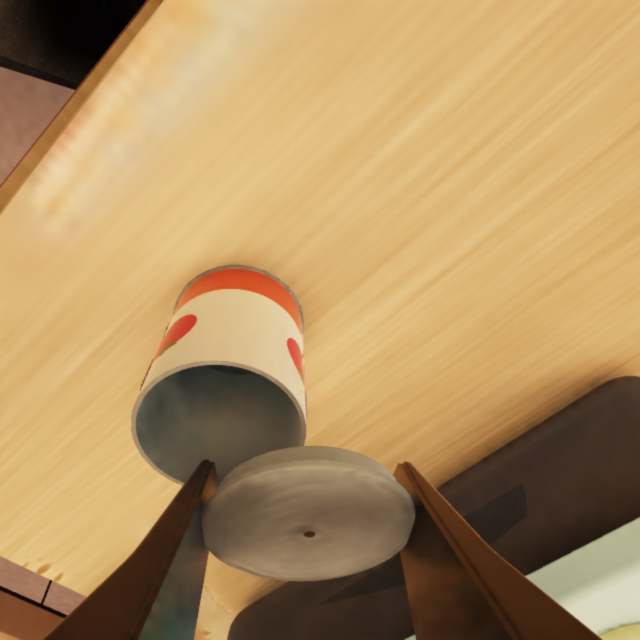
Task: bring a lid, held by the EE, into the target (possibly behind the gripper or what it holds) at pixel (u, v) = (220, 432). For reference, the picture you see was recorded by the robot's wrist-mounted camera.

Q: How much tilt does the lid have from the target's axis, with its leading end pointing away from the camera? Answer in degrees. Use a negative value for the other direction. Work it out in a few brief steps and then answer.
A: Leading end at (308, 502)
10 mm back along its center line: (309, 546)
If it were straight, that would be at (309, 541)
The difference has a component of 4.9 px farther from the camera
At about 3.16 px/mm, that's 4.9 / 3.16 = 1.6 mm
Its back end leans asin(1.6 / 10) = 9° that way, so its leading end points closer to the camera
Final answer: -9

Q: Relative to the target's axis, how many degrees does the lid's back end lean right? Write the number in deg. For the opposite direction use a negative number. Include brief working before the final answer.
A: Leading end at (308, 502)
10 mm back along its center line: (309, 546)
If it were straight, that would be at (309, 541)
The difference has a component of 0.4 px right
At about 4.79 px/mm, that's 0.4 / 4.79 = 0.1 mm
Its back end leans asin(0.1 / 10) = 1° that way, so its leading end points left
Final answer: +1

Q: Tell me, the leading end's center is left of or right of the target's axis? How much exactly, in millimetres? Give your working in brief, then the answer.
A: Leading end at (308, 502), target at (220, 432)
Gap along the axis ≈ 20.5 mm
Pushed straight in, it lands at (305, 438)
Its miss has a component of 85.5 px right
Scale that way ≈ 3.88 px/mm
Offset = 85.5 / 3.88 = 22.0 mm
Final answer: right, 22.0 mm

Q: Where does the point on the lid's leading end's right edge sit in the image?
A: (397, 504)

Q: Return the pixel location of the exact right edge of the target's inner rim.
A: (302, 435)

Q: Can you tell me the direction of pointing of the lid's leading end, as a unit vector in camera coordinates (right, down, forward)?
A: [-0.05, -0.62, 0.79]

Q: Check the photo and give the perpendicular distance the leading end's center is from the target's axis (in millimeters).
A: 22.1 mm
